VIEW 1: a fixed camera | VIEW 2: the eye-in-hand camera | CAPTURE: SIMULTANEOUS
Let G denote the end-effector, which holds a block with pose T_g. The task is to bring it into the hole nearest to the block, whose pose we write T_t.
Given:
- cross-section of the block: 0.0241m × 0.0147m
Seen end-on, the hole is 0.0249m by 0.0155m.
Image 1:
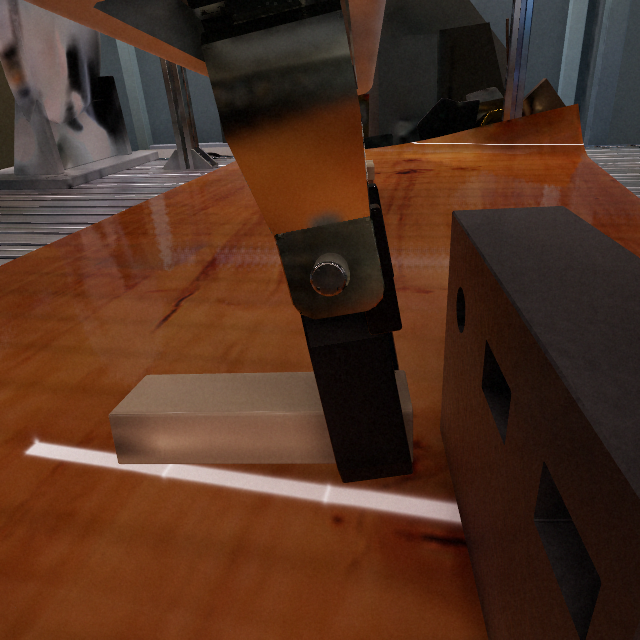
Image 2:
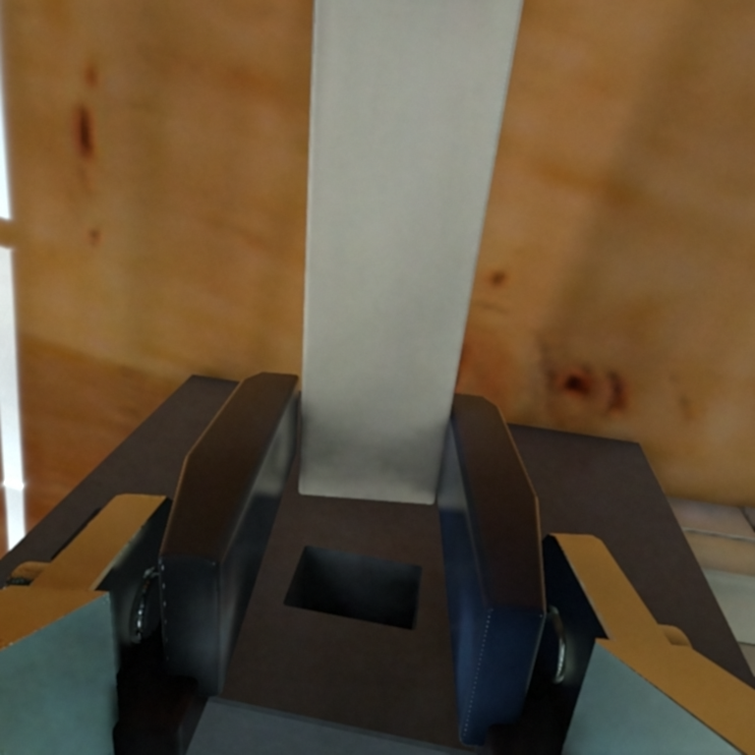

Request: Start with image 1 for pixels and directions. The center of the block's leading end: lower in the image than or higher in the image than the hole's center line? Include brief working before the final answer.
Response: Leading end at [408, 413], hole at [494, 389]
Gap along the axis ≈ 21.4 mm
Pushed straight in, it lands at [492, 412]
Its miss has a component of 23.5 px down in the image
Scale that way ≈ 3.98 px/mm
Offset = 23.5 / 3.98 = 5.9 mm
So: Lower
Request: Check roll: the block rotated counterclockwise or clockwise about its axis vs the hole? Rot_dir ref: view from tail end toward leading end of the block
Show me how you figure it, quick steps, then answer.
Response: Across its leading end, its midline runs from [408, 438] to [409, 388]
Matched to the hole, that would run from [408, 436] to [409, 390]
So it's rolled about 8° counterclockwise
So: Counterclockwise
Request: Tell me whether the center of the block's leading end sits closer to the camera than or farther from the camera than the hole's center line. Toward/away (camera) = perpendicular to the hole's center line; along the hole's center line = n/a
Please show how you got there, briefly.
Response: Image 1: leading end at [408, 413], hole at [494, 389]
Image 2: leading end at [367, 475], hole at [356, 584]
Let g be the gap along the axis, d the offset away from image 1's camera, and s the offset downward in image 1
s ≈ 5.9 mm
In image 1 it looks 21.6 mm out along the axis: 0.97 g + 0.24 d - 0.01 s = 21.6
In image 2 it looks 0.2 mm across the axis (right is positive): 0.87 d - 0.49 s = 0.2
Solving: g = 21.4 mm, d = 3.6 mm
So: Farther
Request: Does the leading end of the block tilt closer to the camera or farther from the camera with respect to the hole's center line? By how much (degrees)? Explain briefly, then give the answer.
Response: Leading end at [408, 413]
50 mm back along its center line: [221, 415]
If it were straight, that would be at [221, 415]
The difference has a component of 0.3 px farther from the camera
At about 1.03 px/mm, that's 0.3 / 1.03 = 0.3 mm
Its tail end leans asin(0.3 / 50) = 0° that way
So: 0°
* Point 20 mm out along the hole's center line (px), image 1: [414, 390]
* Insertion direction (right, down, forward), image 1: [1.00, -0.03, -0.08]
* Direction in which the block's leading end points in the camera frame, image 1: [1.00, -0.03, -0.09]
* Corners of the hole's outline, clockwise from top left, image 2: [304, 544], [422, 566], [415, 631], [281, 605]
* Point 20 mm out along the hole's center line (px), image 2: [363, 505]
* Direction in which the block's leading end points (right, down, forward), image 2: [-0.09, 0.88, 0.46]
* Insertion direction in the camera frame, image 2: [-0.09, 0.88, 0.46]
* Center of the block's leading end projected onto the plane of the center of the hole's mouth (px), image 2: [359, 558]
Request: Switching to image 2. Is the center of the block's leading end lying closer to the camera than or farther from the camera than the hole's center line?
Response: Farther
